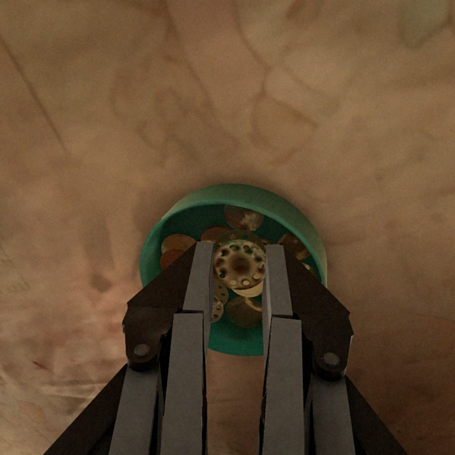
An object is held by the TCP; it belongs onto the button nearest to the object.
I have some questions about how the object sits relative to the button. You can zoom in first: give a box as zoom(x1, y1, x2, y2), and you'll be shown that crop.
zoom(190, 170, 310, 290)
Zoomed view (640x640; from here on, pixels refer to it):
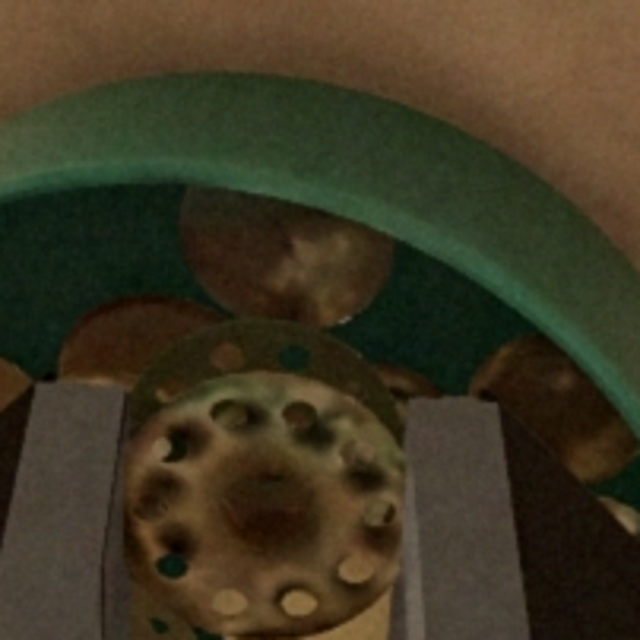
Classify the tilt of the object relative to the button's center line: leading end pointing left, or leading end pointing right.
left
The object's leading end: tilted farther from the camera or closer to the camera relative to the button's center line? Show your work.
Leading end at [261, 446]
10 mm back along its center line: [258, 509]
If it were straight, that would be at [230, 526]
The difference has a component of 24.1 px closer to the camera
At about 11.57 px/mm, that's 24.1 / 11.57 = 2.1 mm
Its rear end leans asin(2.1 / 10) = 12° that way, so its leading end points farther from the camera
Answer: farther
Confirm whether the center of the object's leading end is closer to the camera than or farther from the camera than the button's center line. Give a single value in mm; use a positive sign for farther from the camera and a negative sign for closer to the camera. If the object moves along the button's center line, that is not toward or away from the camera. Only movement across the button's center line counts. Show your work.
Leading end at [261, 446], button at [282, 243]
Gap along the axis ≈ 23.4 mm
Pushed straight on, it lands at [321, 288]
Its miss has a component of 27.6 px farther from the camera
Scale that way ≈ 10.5 px/mm
Offset = 27.6 / 10.5 = 2.6 mm
Answer: 2.6
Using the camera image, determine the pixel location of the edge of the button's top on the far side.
[248, 329]
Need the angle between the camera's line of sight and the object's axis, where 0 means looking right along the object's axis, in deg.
25°
